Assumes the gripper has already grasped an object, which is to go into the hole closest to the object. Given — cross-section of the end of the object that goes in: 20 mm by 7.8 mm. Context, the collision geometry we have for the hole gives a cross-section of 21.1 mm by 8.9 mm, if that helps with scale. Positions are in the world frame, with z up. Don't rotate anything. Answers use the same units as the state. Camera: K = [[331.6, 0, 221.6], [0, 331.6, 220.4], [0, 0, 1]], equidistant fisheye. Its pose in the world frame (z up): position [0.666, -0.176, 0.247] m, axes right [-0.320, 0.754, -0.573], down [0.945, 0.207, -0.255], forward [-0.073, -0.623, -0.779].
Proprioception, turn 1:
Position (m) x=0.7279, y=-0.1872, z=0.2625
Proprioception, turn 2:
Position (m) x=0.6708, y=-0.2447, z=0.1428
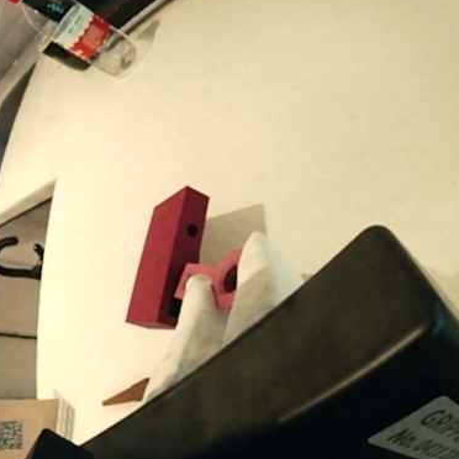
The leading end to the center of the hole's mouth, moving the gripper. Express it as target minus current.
x=0.0105, y=0.0000, z=0.0015

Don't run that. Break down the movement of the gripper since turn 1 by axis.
x=-0.0571, y=-0.0575, z=-0.1197
